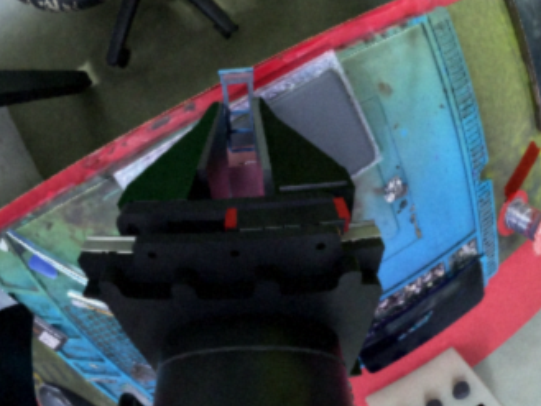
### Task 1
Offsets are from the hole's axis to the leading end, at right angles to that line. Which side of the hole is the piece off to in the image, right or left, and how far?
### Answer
Left, 5.9 mm
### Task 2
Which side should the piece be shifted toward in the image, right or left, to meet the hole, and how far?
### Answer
Right, 5.9 mm
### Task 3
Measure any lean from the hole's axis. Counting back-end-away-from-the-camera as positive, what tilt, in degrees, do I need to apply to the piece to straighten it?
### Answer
9 degrees
